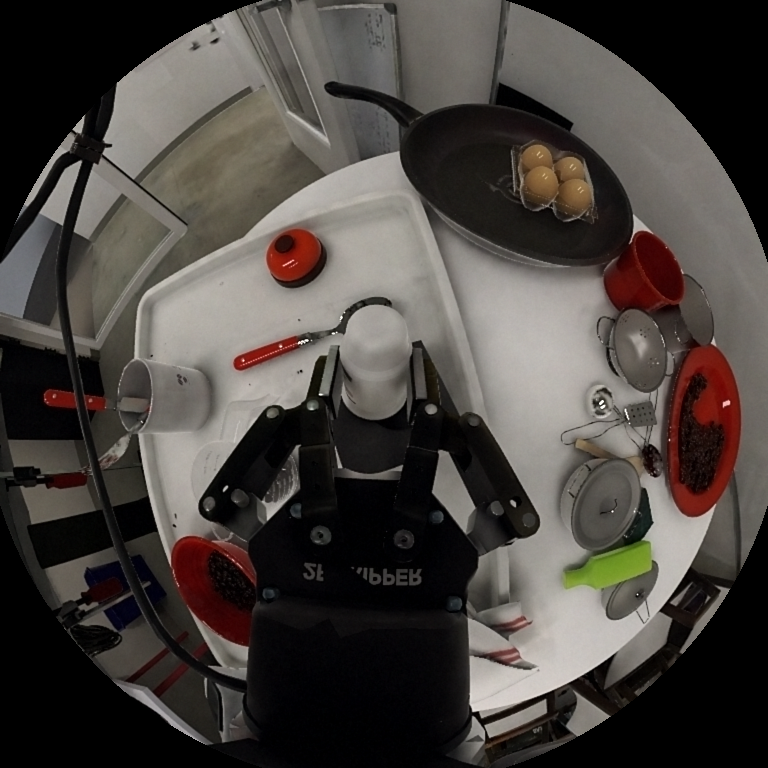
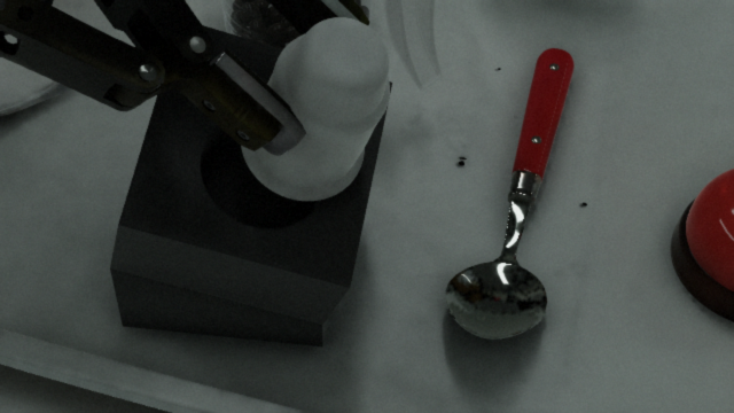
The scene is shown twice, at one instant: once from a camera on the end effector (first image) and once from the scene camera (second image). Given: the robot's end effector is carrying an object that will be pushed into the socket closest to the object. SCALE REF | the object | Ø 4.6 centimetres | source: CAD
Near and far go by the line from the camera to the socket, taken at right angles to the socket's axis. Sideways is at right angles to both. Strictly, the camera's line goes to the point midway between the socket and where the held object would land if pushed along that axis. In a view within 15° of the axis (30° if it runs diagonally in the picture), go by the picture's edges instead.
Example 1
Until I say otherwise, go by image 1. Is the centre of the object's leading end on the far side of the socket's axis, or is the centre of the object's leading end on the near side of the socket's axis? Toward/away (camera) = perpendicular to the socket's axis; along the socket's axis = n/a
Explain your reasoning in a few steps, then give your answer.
Image 1: leading end at [374, 388], socket at [397, 397]
Image 2: leading end at [302, 142], socket at [264, 168]
Let g be the gap along the axis, d the offset away from image 1's camera, and s the offset to the right in image 1
s ≈ -16.5 mm
In image 1 it looks 3.1 mm out along the axis: 0.41 g + 0.91 d + 0.1 s = 3.1
In image 2 it looks 14.1 mm out along the axis: 0.44 g - 0.28 d - 0.85 s = 14.1
Solving: g = 2.7 mm, d = 4.0 mm
Final answer: Far side
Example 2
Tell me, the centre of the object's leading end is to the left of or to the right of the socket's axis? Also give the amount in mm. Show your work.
Leading end at [374, 388], socket at [397, 397]
Gap along the axis ≈ 2.5 mm
Pushed straight in, it lands at [374, 389]
Its miss has a component of 24.0 px left
Scale that way ≈ 1.45 px/mm
Offset = 24.0 / 1.45 = 16.6 mm
Final answer: Left, 16.6 mm
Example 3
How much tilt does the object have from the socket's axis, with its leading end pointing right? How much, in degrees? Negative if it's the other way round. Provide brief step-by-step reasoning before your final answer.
Leading end at [374, 388]
50 mm back along its center line: [376, 346]
If it were straight, that would be at [375, 347]
The difference has a component of 0.6 px right
At about 1.89 px/mm, that's 0.6 / 1.89 = 0.3 mm
Its tail end leans asin(0.3 / 50) = 0° that way
Final answer: 0
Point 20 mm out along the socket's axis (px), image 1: [400, 384]
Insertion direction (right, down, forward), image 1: [-0.04, 0.45, 0.89]
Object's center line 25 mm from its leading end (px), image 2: [317, 113]
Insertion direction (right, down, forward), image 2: [-0.25, 0.38, 0.89]
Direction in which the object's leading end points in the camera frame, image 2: [-0.25, 0.37, 0.90]
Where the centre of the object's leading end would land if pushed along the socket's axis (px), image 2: [301, 145]
